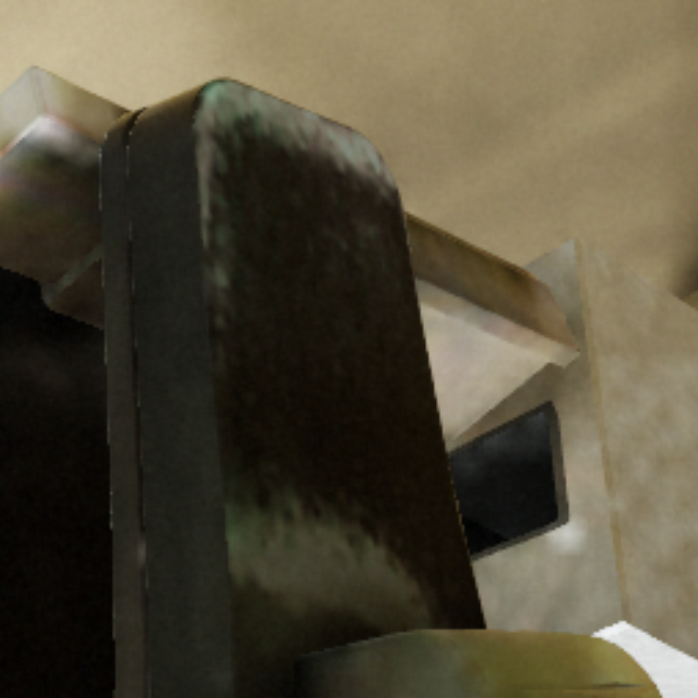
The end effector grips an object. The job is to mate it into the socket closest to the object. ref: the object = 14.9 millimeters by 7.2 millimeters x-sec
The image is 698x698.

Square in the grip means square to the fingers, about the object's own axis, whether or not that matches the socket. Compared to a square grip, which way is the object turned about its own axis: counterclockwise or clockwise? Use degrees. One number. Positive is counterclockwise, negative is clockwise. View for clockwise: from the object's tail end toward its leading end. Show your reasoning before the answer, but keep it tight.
Across its leading end, its midline runs from [425, 426] to [563, 312]
Square in the fingers, that would run from [419, 400] to [571, 338]
So it's rolled about 16° counterclockwise
Answer: 16
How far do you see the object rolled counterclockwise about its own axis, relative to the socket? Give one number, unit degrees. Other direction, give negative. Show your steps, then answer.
Across its leading end, its midline runs from [425, 426] to [563, 312]
Matched to the socket, that would run from [419, 403] to [571, 335]
So it's rolled about 14° counterclockwise
Answer: 14
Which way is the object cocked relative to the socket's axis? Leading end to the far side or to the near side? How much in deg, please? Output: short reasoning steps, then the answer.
If it were straight, the object would be seen about 49° from end-on
It's seen about 38° from end-on
Its tail end leans 49 - 38 = 11° to the near side, so its leading end points to the far side
Answer: 11 degrees to the far side
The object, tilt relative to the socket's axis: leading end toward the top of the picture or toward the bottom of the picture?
up
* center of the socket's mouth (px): [474, 500]
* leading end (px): [493, 370]
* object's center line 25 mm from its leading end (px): [282, 279]
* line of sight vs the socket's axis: 48 degrees
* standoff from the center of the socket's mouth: 3.1 mm
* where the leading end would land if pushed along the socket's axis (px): [520, 385]
